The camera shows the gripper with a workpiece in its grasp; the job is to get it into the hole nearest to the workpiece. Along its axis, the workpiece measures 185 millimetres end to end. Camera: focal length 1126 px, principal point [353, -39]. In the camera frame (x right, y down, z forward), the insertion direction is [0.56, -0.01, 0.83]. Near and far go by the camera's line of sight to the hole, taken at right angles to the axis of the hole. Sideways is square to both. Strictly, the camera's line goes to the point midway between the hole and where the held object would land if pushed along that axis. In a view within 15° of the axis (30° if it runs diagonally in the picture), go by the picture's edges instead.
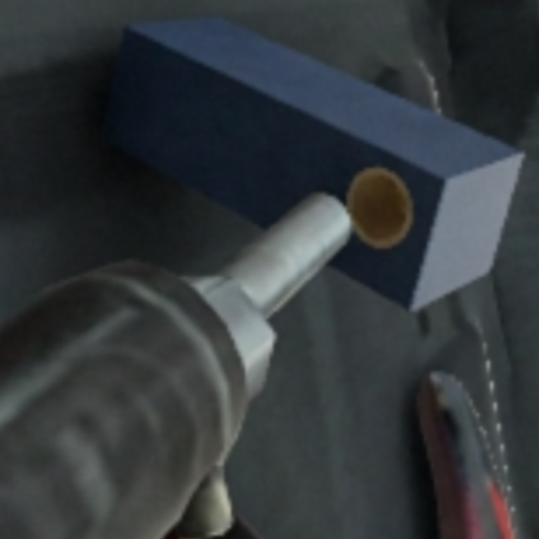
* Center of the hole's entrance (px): [378, 207]
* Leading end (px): [327, 218]
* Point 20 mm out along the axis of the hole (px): [293, 237]

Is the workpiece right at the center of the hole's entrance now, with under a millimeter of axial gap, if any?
No
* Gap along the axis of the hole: 14.9 mm
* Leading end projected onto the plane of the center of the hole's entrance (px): [388, 197]
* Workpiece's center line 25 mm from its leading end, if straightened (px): [197, 263]

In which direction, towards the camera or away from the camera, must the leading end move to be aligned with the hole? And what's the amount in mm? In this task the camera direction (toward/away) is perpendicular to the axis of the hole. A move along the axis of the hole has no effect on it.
2.1 mm away

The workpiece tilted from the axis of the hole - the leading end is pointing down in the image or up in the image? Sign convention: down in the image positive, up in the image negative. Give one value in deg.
-13

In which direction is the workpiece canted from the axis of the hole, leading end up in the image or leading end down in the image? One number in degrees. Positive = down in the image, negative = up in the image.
-13

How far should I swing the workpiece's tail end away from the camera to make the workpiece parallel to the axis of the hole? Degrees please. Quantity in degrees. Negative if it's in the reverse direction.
0

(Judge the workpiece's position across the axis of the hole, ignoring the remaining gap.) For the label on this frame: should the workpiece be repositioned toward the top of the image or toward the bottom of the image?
Bottom
